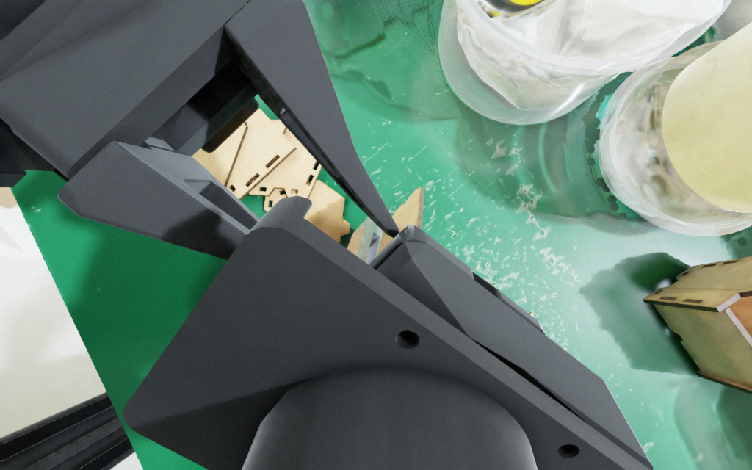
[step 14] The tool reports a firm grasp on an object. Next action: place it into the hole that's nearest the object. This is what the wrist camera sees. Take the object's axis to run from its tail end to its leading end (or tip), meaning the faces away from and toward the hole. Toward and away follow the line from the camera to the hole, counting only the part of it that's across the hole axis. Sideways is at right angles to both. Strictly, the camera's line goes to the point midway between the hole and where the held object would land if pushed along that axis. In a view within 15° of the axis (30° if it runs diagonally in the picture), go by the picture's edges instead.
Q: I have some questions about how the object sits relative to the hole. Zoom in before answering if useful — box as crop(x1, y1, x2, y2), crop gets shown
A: crop(300, 200, 460, 360)
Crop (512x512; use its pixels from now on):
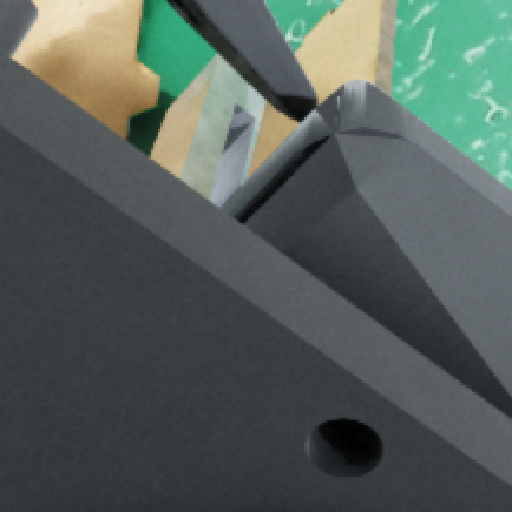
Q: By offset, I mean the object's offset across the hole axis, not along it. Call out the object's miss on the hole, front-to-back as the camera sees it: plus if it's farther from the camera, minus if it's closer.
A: +7 mm
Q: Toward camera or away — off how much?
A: 7 mm away from the camera.
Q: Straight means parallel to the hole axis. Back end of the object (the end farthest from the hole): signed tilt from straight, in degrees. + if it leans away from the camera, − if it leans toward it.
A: -3°
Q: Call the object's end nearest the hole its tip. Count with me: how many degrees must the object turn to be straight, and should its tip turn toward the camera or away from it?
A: 3 degrees, toward the camera.
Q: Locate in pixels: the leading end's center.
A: (259, 161)
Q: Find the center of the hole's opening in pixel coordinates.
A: (223, 198)
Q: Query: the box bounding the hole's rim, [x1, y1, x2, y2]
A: [180, 103, 256, 324]
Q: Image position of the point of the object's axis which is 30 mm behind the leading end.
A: (382, 37)
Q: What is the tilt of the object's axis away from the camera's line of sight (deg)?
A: 60°
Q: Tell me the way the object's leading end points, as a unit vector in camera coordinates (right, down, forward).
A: [-0.61, 0.64, 0.48]
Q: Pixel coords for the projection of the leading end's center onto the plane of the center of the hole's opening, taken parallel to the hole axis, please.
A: (237, 183)
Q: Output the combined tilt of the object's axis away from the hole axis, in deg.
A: 3°
